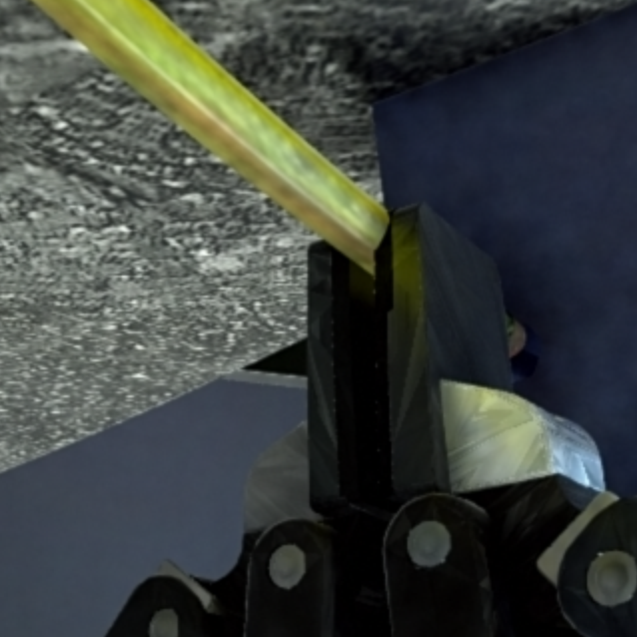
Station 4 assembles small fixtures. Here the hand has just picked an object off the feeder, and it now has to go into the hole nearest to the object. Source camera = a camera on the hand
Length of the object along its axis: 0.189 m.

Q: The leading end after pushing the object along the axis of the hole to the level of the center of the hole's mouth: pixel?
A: [518, 345]
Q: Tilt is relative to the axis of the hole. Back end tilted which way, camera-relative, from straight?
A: Away from the camera.
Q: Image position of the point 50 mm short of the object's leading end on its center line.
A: [319, 195]
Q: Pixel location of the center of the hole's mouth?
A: [511, 351]
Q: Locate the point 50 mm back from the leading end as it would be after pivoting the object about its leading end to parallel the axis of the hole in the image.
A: [342, 258]
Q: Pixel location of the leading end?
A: [509, 341]
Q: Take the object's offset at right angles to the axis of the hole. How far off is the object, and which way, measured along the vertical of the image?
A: 1.4 mm toward the top
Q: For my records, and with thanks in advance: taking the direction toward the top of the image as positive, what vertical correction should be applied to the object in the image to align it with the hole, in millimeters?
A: -1.4 mm
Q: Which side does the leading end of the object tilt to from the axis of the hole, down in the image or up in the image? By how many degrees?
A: Down, 6°
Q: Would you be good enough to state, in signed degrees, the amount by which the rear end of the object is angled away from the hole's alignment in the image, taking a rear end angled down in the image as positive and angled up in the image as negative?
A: -6°
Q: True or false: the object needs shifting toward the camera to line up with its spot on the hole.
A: False
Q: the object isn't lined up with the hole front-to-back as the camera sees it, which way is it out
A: forward, toward the camera
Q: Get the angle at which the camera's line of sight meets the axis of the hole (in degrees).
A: 24°
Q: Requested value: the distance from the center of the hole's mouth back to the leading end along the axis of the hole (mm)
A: 3.7 mm
